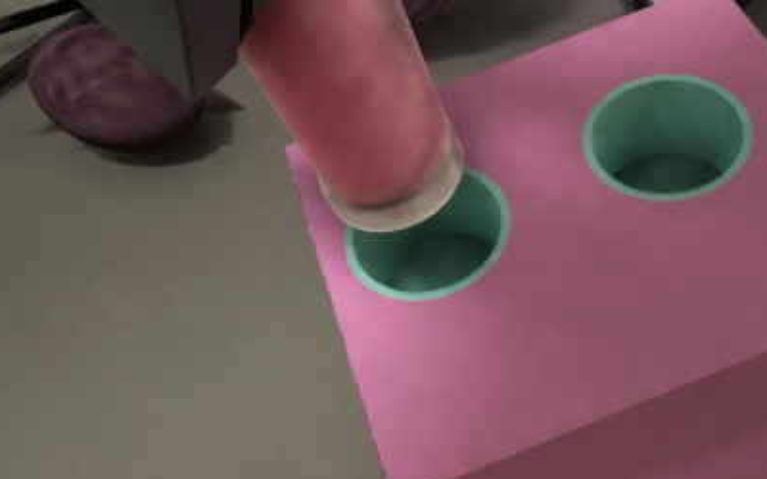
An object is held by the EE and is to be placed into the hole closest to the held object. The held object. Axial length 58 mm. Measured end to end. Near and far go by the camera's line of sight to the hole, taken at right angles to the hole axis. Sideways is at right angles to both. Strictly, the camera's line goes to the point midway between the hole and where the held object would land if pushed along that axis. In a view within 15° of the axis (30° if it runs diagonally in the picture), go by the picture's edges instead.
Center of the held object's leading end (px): (396, 175)
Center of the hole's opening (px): (426, 228)
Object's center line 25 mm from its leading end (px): (322, 33)
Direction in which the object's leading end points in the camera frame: [0.21, 0.45, 0.87]
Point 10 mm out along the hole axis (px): (407, 181)
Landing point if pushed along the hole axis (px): (407, 202)
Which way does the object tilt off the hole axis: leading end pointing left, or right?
Right
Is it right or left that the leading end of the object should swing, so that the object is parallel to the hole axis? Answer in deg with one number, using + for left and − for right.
+4
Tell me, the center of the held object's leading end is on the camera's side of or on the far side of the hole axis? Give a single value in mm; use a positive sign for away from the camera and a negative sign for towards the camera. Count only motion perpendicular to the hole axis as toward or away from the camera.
+6.0
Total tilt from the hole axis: 4°
